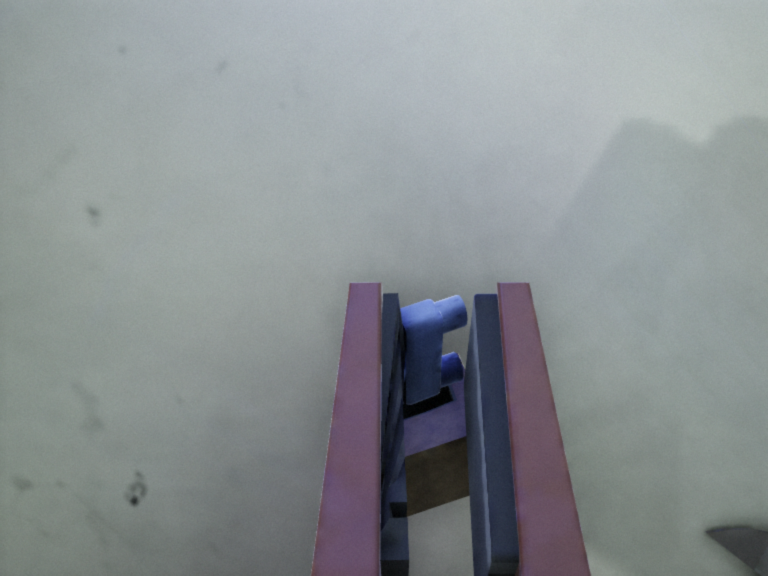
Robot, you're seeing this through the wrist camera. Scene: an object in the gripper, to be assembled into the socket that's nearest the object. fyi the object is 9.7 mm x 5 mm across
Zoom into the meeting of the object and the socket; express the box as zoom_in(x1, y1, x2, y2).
zoom_in(340, 270, 620, 550)
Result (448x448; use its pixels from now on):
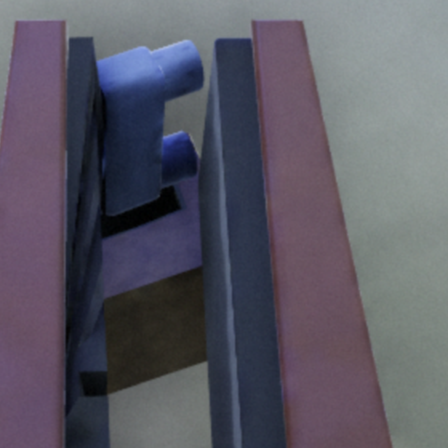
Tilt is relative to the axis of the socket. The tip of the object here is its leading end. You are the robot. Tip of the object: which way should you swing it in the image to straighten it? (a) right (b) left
a
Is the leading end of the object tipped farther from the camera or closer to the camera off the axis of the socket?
farther
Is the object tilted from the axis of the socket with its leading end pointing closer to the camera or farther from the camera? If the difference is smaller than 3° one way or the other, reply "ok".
farther
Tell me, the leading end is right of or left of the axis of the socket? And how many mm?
2 mm right
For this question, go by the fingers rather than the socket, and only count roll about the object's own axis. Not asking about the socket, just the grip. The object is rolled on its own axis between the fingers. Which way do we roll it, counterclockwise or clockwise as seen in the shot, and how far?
Clockwise, 24°
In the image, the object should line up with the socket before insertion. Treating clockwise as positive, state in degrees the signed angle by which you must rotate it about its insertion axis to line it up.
+10°
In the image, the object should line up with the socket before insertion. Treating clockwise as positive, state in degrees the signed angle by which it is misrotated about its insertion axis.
-10°
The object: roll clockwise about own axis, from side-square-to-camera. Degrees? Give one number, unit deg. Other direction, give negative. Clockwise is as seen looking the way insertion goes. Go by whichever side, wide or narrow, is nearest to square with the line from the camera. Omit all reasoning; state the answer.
-27
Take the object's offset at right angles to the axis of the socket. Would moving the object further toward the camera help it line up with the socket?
No
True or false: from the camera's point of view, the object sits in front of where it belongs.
True
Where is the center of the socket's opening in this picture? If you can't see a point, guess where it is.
(128, 207)
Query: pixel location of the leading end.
(142, 189)
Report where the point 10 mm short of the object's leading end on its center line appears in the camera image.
(144, 121)
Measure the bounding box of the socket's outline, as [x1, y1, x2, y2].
[73, 171, 184, 243]
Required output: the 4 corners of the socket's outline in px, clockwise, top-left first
(73, 203), (168, 171), (184, 211), (86, 243)
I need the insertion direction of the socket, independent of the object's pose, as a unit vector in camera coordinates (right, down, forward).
[0.23, 0.72, 0.65]
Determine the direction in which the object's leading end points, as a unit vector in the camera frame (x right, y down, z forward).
[0.02, 0.70, 0.71]
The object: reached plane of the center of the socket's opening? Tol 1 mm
no
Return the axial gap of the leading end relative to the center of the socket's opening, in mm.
9
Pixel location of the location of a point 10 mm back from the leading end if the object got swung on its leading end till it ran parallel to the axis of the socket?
(121, 118)
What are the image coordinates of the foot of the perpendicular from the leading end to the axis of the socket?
(109, 147)
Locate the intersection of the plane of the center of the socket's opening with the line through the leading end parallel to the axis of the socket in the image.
(160, 249)
